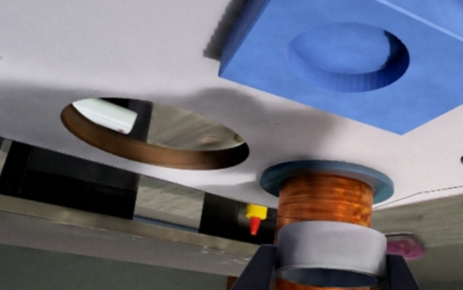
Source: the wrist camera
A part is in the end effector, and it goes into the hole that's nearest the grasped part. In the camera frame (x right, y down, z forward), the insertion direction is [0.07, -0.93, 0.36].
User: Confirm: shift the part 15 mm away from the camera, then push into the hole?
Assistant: No. That move goes the wrong way. Tilt the part's back end 5° away from the camera, pivoting on its leading end. Move the part 15 mm towards the camera. Then slide it straight in.
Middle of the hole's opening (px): [346, 61]
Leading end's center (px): [332, 237]
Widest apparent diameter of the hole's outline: 125 px
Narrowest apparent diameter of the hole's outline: 71 px
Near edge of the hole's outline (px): [349, 21]
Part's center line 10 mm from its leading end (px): [329, 277]
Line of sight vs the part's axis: 74°
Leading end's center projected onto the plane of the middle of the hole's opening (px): [341, 91]
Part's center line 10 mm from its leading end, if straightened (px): [329, 278]
